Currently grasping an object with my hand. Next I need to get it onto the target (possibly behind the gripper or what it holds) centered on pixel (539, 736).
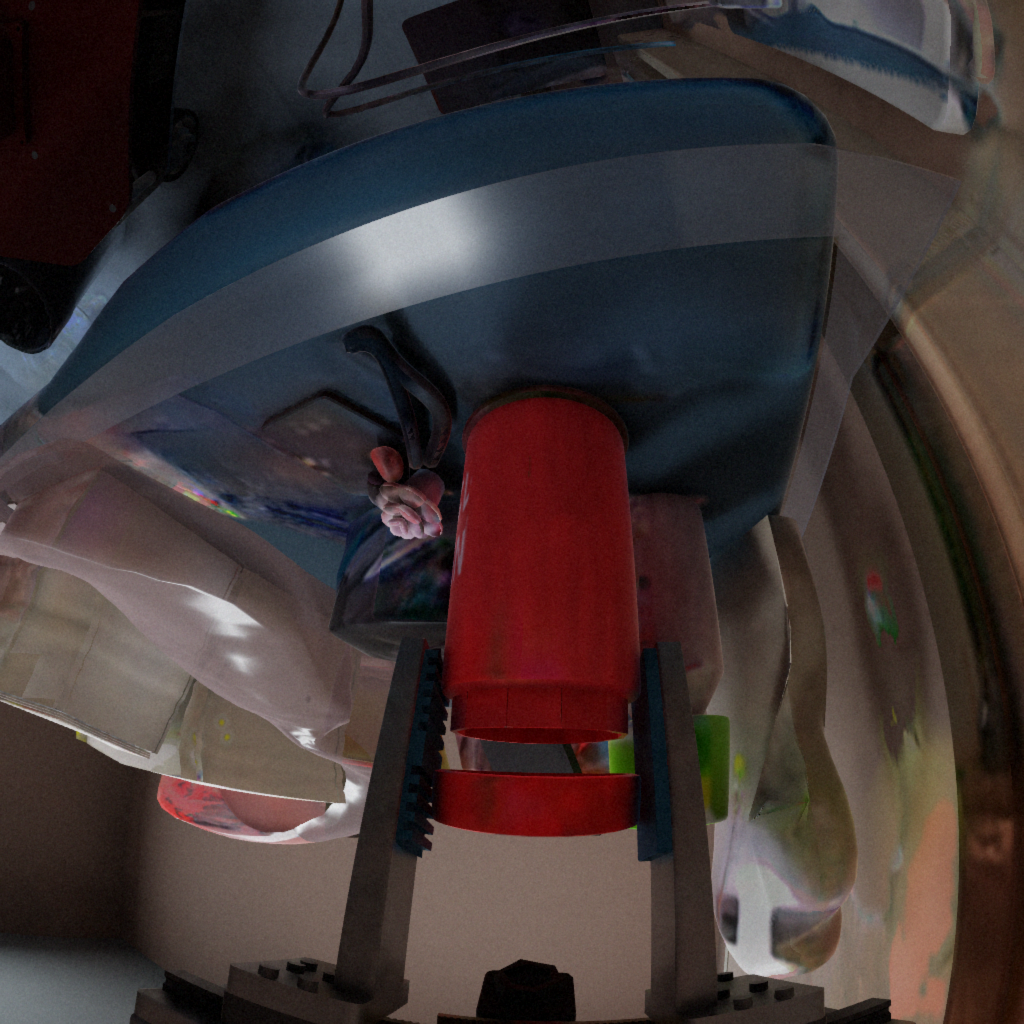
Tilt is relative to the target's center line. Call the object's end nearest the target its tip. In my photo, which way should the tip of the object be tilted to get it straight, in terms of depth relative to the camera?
Away from the camera
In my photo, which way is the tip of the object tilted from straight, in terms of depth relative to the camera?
Toward the camera
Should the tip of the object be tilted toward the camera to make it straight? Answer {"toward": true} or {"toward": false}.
{"toward": false}
